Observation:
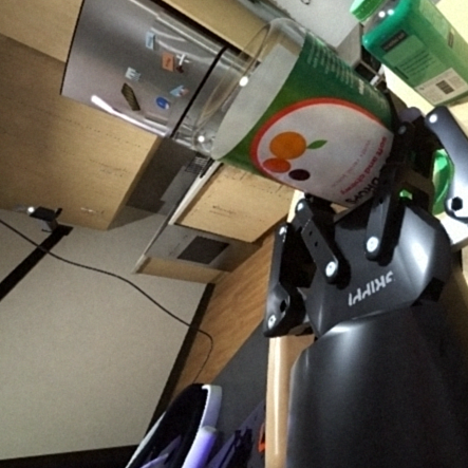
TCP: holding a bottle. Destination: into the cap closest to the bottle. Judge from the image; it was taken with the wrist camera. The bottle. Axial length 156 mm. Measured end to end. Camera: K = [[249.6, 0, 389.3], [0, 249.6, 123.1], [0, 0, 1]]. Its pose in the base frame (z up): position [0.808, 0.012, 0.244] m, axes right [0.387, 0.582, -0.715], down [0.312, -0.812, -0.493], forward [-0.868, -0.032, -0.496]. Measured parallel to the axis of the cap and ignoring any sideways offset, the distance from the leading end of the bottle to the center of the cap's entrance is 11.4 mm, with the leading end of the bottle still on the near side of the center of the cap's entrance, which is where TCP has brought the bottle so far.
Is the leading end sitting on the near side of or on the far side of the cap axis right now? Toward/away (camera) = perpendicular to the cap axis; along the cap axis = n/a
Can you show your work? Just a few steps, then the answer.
Leading end at (414, 180), cap at (423, 178)
Gap along the axis ≈ 11.4 mm
Pushed straight in, it lands at (423, 185)
Its miss has a component of 2.9 px to the near side
Scale that way ≈ 0.77 px/mm
Offset = 2.9 / 0.77 = 3.8 mm
=> near side

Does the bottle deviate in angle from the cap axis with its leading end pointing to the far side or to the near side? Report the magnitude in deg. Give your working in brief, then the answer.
If it were straight, the bottle would be seen about 49° from end-on
It's seen about 41° from end-on
Its rear end leans 49 - 41 = 8° to the near side, so its leading end points to the far side
=> 8° to the far side

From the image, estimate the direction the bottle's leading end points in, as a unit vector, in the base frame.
[-0.13, -0.04, -0.99]

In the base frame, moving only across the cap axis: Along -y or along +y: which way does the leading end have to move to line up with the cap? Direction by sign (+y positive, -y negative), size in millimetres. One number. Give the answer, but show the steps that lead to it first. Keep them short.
Move toward the bottom of the picture ≈ -6.1 mm, along [0.19, -0.98, 0.00]
Move to the far side ≈ 3.8 mm, along [-0.98, -0.19, 0.00]
y: -6.1 × -0.98 + 3.8 × -0.19 = 5.3 mm
=> 5.3

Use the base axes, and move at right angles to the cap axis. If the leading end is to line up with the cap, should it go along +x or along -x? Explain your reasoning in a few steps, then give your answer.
Move toward the bottom of the picture ≈ -6.1 mm, along [0.19, -0.98, 0.00]
Move to the far side ≈ 3.8 mm, along [-0.98, -0.19, 0.00]
x: -6.1 × 0.19 + 3.8 × -0.98 = -4.9 mm
=> -x

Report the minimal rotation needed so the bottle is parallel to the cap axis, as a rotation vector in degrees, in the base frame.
[2, -8, 0]

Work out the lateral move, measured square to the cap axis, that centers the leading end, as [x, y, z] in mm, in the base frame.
[-4.8, 5.2, 0.0]
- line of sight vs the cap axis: 47°
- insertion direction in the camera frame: [0.71, 0.49, 0.50]
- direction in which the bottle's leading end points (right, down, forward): [0.64, 0.48, 0.61]
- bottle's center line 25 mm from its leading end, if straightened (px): (394, 169)
